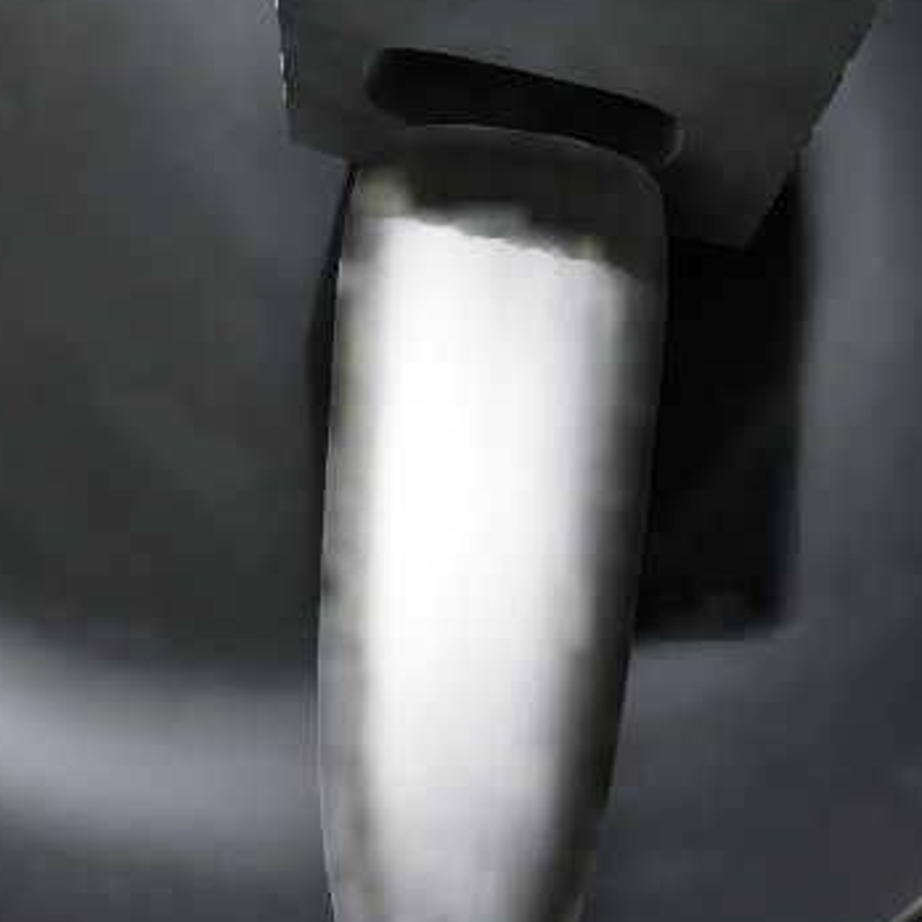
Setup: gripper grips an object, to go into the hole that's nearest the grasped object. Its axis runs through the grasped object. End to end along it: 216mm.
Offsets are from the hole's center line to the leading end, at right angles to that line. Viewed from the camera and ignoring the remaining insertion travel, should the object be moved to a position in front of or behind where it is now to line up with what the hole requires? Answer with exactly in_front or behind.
in_front
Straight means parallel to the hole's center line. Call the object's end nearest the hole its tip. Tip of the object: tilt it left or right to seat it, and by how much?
Right by 7°
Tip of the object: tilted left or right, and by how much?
Left by 7°
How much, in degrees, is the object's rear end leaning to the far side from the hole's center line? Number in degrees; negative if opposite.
-6
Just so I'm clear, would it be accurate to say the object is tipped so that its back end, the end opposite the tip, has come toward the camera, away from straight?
Yes
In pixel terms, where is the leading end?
[515, 140]
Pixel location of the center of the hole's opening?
[519, 115]
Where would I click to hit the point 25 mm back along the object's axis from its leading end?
[491, 430]
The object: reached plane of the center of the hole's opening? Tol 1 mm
Yes
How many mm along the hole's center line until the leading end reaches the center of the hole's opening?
1 mm
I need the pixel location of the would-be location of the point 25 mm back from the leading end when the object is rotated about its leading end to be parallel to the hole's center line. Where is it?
[438, 436]
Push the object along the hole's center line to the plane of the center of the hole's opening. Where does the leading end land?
[517, 132]
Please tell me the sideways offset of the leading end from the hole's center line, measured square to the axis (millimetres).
2
